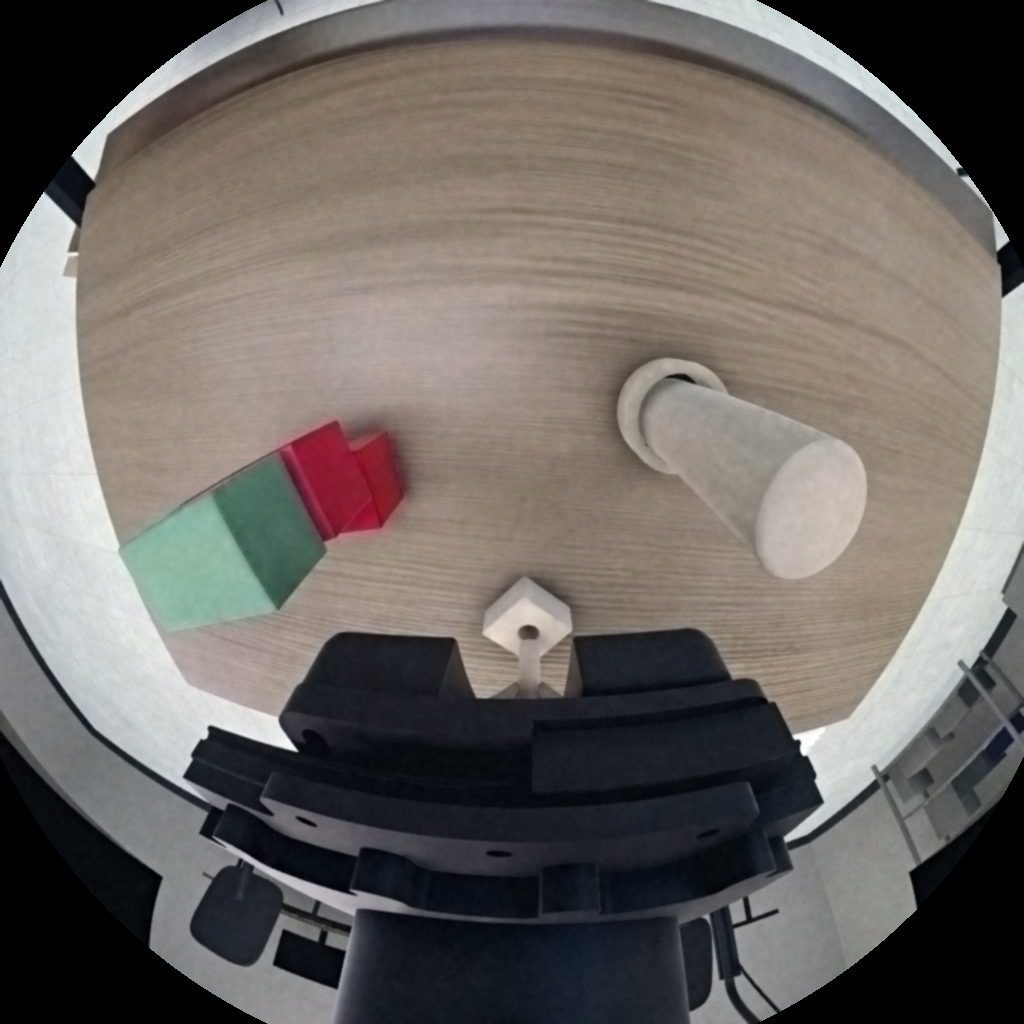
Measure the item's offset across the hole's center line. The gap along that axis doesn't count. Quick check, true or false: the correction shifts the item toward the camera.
True
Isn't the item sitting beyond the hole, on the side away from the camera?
Yes
